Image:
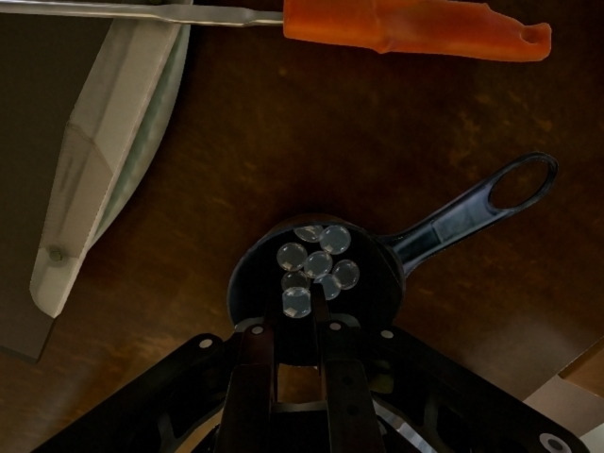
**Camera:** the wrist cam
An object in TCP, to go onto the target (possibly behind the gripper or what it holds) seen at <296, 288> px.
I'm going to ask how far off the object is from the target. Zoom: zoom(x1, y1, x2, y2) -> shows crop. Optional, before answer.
zoom(230, 240, 330, 340)
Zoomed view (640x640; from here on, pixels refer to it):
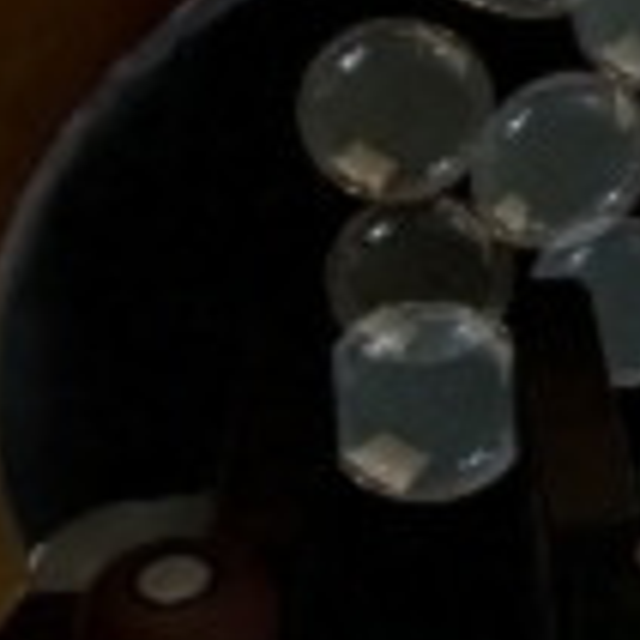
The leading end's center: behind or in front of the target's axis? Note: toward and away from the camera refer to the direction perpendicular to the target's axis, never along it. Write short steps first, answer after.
Leading end at (426,377), target at (421,311)
Gap along the axis ≈ 16.8 mm
Pushed straight on, it lands at (421,269)
Its miss has a component of 41.8 px toward the viewer
Scale that way ≈ 8.67 px/mm
Offset = 41.8 / 8.67 = 4.8 mm
Answer: In front
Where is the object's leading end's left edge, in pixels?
(324,381)
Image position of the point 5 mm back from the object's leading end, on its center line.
(427,412)
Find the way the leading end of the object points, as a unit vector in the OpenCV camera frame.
[-0.03, -0.36, 0.93]
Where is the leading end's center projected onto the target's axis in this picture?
(427,421)
